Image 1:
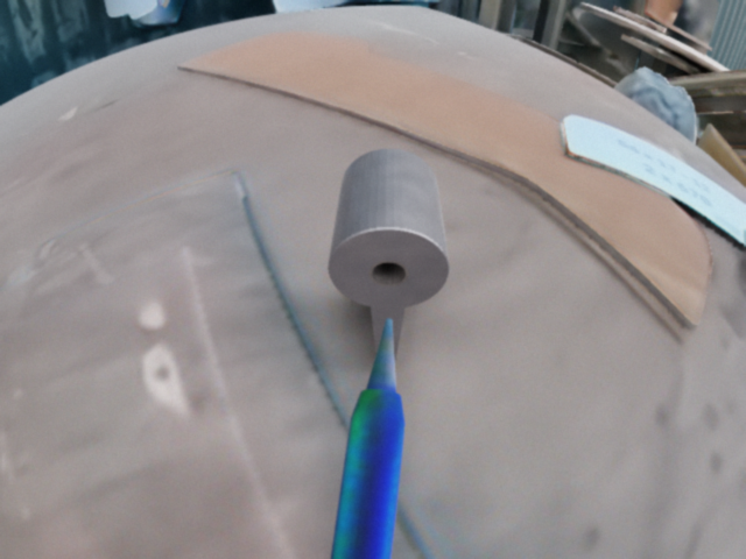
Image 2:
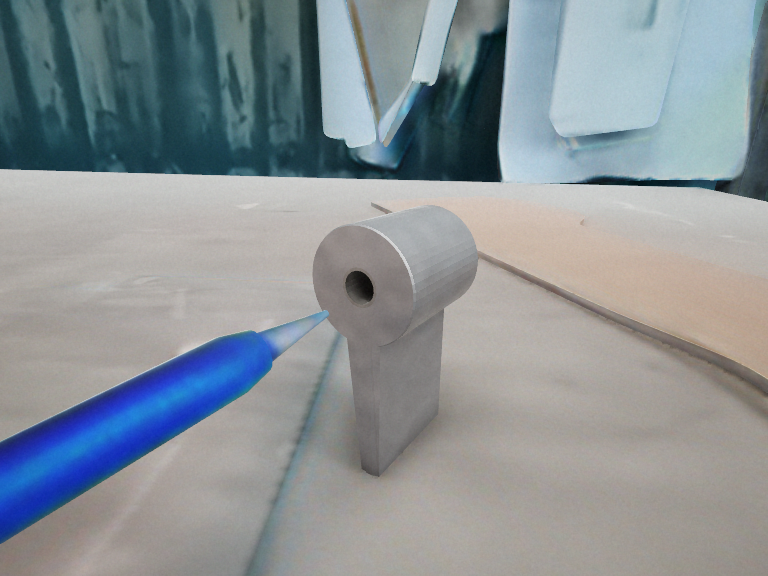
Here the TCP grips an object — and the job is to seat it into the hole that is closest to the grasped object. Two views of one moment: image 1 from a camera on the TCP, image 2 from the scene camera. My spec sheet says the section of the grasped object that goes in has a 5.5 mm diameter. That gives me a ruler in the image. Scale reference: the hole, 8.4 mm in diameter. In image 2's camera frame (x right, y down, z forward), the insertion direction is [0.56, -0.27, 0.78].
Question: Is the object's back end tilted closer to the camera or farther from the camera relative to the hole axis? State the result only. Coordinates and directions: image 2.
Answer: farther
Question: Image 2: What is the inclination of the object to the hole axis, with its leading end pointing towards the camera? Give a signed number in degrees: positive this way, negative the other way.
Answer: +6.5
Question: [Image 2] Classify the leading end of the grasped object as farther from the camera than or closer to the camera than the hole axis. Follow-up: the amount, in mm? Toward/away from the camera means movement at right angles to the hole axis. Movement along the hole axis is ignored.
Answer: farther, 0.9 mm
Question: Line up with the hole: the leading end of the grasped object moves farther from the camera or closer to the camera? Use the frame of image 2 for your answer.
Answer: closer
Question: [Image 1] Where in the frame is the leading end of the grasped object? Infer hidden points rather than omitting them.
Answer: (388,320)
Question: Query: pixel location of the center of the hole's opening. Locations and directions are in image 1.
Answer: (388,274)
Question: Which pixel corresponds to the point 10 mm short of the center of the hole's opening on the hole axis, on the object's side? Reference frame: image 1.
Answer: (388,306)
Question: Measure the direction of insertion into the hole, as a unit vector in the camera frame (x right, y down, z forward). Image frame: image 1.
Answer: [0.04, -0.76, 0.64]
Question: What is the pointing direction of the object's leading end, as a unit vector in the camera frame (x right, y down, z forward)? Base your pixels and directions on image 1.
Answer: [0.11, -0.82, 0.56]
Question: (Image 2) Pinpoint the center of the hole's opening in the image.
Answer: (359,287)
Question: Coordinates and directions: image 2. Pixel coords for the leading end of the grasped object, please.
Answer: (326,313)
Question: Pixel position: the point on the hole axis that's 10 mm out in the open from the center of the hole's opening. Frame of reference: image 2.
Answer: (331,300)
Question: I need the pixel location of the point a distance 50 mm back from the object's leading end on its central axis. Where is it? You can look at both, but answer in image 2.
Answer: (71,452)
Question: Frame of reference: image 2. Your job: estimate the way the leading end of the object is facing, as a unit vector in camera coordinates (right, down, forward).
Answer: [0.62, -0.35, 0.71]
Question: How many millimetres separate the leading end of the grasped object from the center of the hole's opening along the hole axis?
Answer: 12.3 mm
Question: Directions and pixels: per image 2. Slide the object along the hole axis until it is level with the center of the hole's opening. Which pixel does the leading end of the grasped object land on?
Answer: (360,297)
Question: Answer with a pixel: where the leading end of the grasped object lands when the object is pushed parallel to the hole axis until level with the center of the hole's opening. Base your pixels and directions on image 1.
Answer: (389,279)
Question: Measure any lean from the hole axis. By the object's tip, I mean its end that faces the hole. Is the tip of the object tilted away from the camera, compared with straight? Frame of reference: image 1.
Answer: No
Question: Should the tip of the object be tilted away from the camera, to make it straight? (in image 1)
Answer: Yes
